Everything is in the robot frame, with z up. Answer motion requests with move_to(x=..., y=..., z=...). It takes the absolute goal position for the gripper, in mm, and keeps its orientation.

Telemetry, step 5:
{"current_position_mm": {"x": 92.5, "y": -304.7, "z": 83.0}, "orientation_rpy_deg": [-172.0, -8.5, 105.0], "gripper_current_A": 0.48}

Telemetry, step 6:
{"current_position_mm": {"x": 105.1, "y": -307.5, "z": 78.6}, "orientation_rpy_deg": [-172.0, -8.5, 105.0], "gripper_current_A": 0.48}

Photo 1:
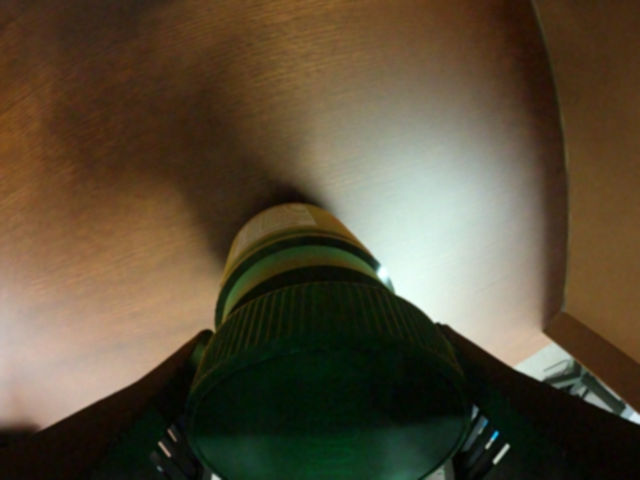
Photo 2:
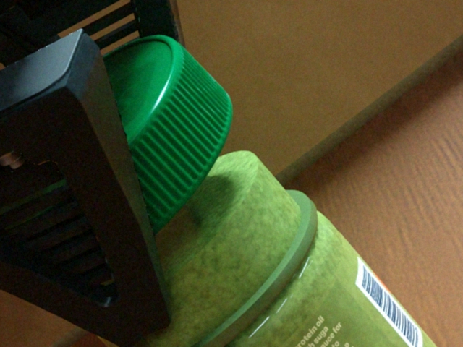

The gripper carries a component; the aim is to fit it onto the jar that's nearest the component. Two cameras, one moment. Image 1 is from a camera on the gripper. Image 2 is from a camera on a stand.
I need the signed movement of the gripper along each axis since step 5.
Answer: {"x": 12.6, "y": -2.8, "z": -4.4}
